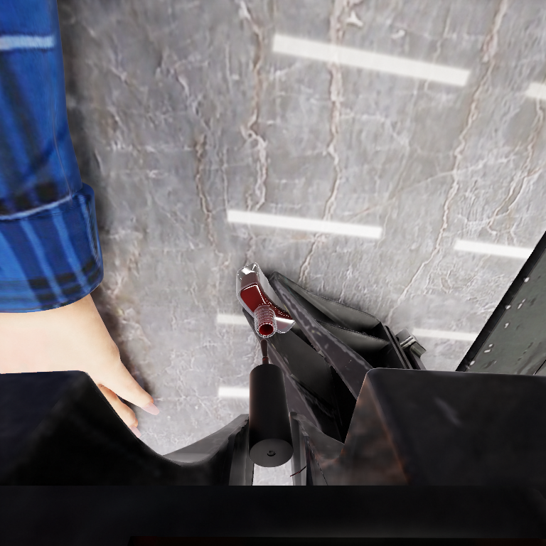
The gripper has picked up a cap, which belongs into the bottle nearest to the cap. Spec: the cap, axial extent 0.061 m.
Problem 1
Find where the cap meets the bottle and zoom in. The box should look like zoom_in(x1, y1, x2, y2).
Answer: zoom_in(200, 310, 300, 410)
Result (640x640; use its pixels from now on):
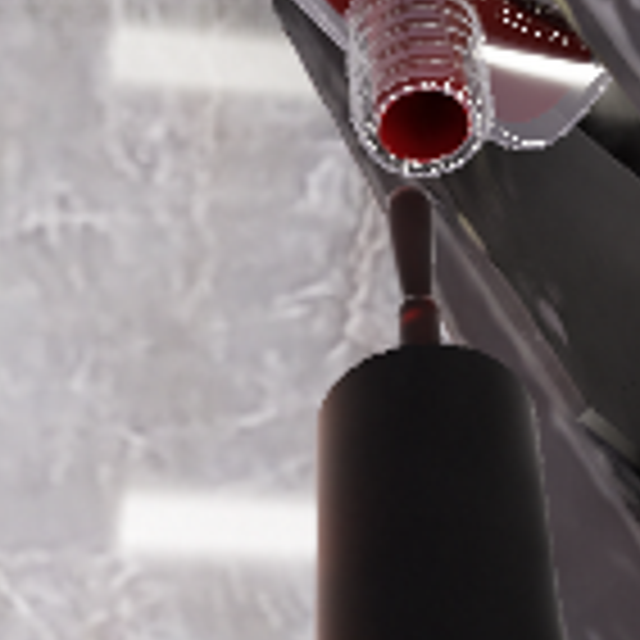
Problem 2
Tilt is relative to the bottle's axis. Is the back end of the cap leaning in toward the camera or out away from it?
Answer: toward
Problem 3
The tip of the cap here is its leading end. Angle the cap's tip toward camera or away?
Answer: toward
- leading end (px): (409, 200)
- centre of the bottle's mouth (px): (424, 126)
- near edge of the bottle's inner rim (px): (421, 92)
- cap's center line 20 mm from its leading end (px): (420, 376)
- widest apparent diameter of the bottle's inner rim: 89 px
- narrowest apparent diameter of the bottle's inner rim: 68 px
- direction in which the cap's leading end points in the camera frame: [-0.06, -0.43, 0.90]
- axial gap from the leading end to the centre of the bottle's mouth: 8.8 mm
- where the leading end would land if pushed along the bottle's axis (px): (404, 127)
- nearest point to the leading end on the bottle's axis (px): (429, 199)
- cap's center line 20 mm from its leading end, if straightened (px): (421, 394)
